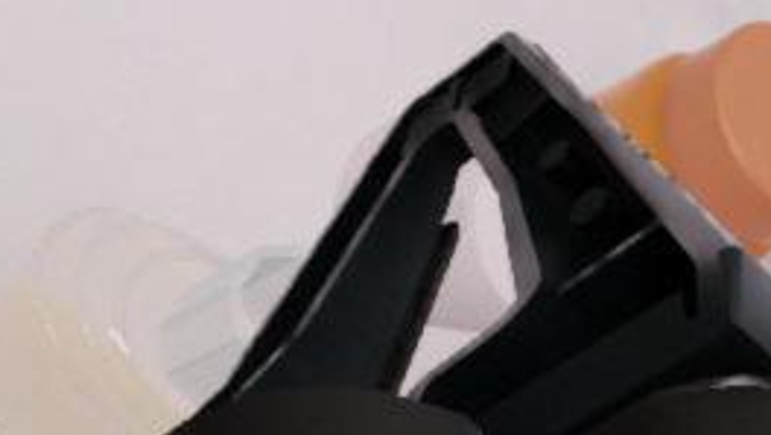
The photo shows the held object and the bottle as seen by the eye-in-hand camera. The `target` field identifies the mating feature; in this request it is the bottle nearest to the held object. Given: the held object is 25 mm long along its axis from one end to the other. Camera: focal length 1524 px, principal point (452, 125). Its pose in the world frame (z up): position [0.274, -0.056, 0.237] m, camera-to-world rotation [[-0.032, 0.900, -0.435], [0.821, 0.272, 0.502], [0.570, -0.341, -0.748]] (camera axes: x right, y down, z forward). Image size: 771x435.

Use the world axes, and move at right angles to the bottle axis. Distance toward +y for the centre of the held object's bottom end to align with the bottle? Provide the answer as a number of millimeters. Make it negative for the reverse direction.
4.9

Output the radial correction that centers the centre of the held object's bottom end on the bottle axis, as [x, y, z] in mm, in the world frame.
[-1.3, 4.9, 0.0]

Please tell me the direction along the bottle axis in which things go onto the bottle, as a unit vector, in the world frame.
[0.00, 0.00, -1.00]

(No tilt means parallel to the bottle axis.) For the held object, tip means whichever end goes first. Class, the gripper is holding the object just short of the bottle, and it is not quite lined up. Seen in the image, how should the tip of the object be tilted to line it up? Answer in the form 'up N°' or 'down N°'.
down 14.5°

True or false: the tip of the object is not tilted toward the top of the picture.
False

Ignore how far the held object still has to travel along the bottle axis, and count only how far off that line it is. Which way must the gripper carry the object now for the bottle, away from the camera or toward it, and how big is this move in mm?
Away from the camera, 4.7 mm.

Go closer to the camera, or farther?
Farther.

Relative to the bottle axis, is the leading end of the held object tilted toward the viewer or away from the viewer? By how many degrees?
away, 10.1°

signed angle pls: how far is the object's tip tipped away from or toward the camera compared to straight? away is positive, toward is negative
+10.1°
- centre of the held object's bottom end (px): (425, 217)
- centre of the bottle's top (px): (290, 308)
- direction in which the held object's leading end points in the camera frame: [-0.54, 0.05, 0.84]
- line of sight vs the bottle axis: 33.0°
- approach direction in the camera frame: [-0.57, 0.34, 0.75]
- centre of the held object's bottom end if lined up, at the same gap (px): (466, 218)
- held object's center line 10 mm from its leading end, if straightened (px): (484, 186)
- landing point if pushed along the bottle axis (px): (252, 309)
